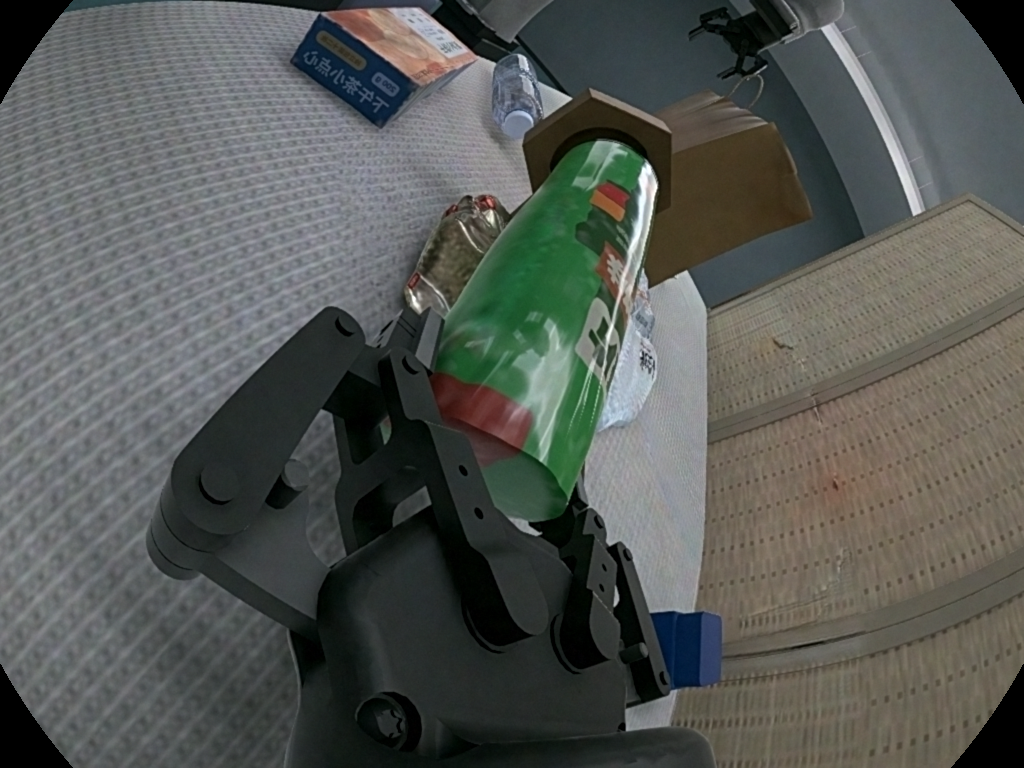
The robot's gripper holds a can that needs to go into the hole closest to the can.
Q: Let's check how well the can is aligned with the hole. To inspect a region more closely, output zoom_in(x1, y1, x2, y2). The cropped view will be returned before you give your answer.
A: zoom_in(390, 60, 900, 570)
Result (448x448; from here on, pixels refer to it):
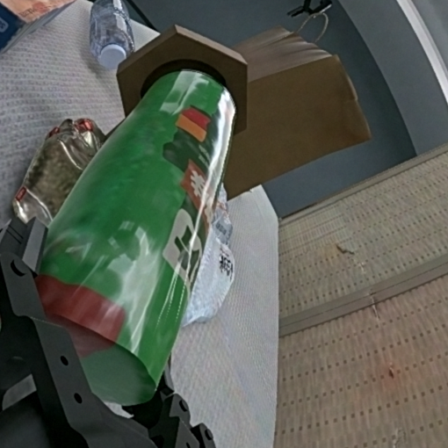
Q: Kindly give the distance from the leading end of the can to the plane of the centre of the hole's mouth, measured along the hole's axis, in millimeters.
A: 28 mm
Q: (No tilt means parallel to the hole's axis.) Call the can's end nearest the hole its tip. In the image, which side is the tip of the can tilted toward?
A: Right
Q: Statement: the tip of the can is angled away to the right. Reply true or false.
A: true
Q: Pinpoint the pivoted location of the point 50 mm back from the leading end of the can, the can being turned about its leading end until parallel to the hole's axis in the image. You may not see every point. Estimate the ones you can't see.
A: x=196, y=147
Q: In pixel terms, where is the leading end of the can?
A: x=189, y=112
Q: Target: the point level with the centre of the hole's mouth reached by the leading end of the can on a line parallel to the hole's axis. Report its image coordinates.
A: x=186, y=97
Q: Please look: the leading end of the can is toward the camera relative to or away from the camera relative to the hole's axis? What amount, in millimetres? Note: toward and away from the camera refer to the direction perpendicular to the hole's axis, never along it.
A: toward, 3 mm
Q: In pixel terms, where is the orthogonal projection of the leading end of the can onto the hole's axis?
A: x=189, y=116
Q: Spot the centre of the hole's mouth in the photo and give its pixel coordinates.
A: x=185, y=101
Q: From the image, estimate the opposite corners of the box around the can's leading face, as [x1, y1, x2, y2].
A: [145, 69, 235, 151]
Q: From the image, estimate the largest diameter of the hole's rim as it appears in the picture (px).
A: 92 px
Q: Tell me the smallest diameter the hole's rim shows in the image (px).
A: 80 px
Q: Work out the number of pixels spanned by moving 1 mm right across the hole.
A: 1.2
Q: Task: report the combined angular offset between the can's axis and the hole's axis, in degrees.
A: 16°
